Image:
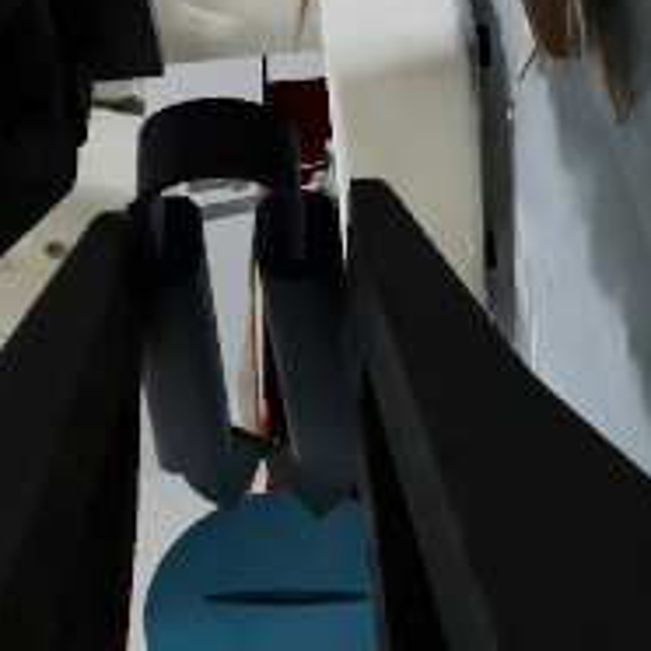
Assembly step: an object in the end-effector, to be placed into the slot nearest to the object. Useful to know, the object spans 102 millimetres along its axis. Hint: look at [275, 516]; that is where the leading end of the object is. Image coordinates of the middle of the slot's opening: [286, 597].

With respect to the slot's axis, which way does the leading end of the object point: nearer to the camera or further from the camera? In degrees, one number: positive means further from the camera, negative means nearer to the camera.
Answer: 30
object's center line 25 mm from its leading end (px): [266, 460]
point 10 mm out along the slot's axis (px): [279, 544]
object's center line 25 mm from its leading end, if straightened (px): [255, 369]
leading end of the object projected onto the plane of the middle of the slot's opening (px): [285, 593]
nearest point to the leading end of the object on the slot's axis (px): [276, 520]
